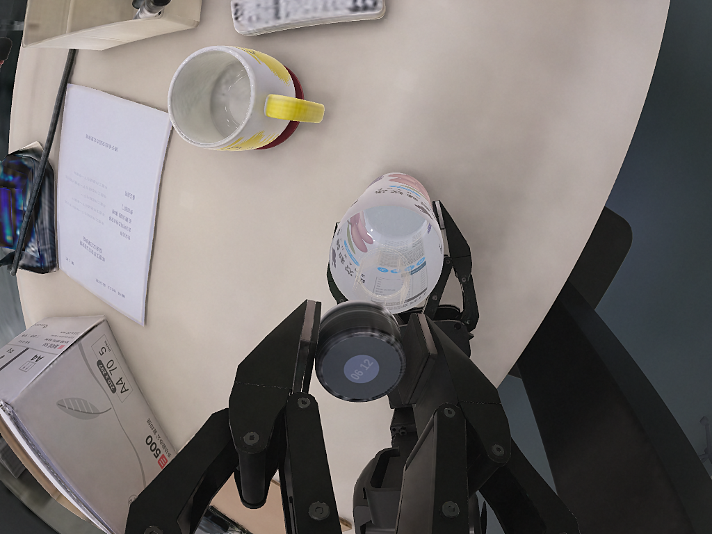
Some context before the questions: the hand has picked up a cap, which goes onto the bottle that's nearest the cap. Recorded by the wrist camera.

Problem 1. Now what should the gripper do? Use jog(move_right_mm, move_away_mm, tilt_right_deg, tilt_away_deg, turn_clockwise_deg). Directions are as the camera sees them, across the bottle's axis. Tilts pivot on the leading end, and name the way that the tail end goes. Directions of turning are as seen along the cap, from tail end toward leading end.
jog(4.6, -3.8, -12, 5, 0)
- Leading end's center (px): (357, 337)
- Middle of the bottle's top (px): (380, 289)
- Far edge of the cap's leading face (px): (350, 372)
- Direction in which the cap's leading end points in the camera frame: [-0.07, -0.33, 0.94]
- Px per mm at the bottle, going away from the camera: 2.0
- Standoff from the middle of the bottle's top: 36.1 mm
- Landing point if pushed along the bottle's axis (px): (368, 294)
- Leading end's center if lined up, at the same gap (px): (371, 332)
